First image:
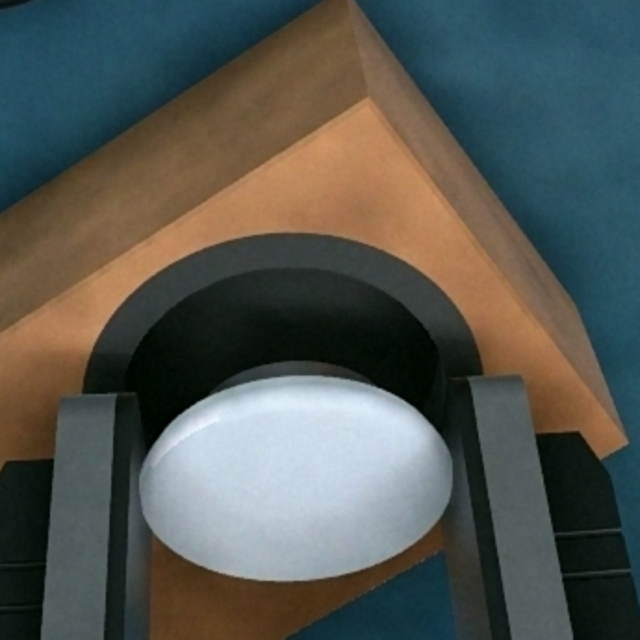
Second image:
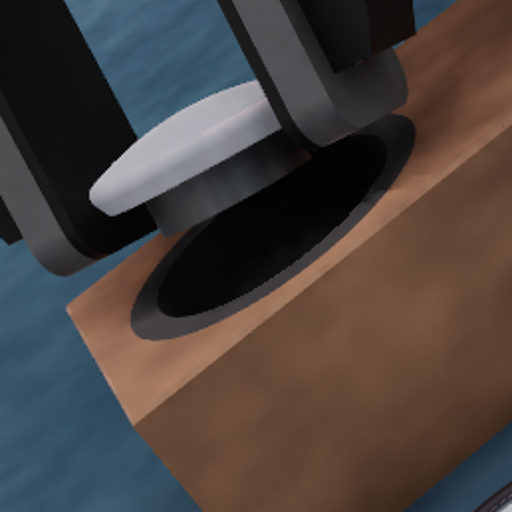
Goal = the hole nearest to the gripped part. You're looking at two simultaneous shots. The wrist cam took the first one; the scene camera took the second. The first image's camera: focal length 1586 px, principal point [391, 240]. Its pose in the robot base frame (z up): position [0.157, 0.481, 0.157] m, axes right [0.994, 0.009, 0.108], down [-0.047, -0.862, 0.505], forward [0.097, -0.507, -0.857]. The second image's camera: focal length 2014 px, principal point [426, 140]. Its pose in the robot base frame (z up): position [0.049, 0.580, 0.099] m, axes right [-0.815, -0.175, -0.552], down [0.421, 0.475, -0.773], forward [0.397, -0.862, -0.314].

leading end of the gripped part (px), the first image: [293, 424]
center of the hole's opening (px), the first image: [285, 405]
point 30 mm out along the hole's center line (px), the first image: [303, 615]
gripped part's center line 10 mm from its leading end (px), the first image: [298, 509]
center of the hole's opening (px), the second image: [271, 222]
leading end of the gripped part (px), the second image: [237, 197]
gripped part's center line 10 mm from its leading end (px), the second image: [195, 120]
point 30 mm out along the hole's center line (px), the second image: [117, 19]
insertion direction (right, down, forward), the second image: [0.55, 0.77, 0.31]
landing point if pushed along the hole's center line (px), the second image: [264, 232]
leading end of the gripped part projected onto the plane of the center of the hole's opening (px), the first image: [290, 392]
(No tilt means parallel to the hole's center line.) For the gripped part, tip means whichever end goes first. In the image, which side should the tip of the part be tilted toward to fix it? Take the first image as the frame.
Left
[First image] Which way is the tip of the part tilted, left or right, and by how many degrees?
Right, 2 degrees
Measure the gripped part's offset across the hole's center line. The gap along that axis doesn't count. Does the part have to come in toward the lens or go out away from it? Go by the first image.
out
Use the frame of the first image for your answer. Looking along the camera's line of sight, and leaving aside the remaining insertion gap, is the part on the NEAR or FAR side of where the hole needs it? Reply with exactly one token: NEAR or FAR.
NEAR
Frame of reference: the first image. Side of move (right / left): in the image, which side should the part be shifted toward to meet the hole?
Left
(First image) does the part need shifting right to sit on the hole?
no
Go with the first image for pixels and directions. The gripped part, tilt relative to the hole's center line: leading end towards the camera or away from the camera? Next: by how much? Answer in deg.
15 degrees towards
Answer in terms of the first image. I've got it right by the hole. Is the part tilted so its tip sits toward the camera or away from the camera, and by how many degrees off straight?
Tip toward the camera, 15°
